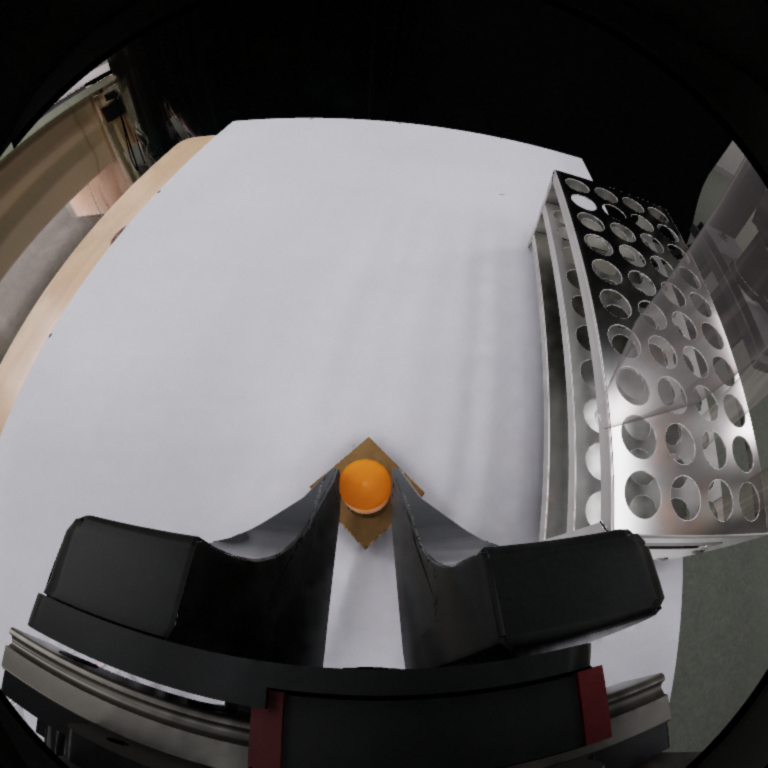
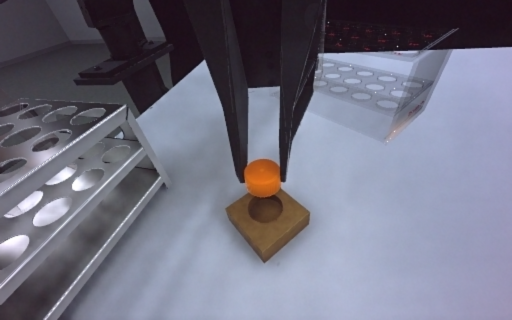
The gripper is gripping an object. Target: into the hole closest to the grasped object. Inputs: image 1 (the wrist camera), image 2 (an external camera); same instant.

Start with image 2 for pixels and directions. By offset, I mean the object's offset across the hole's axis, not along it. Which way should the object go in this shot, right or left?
It should go left.
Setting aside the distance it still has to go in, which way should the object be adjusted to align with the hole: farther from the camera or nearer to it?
Nearer
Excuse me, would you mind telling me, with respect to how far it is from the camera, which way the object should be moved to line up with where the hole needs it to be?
Nearer the camera
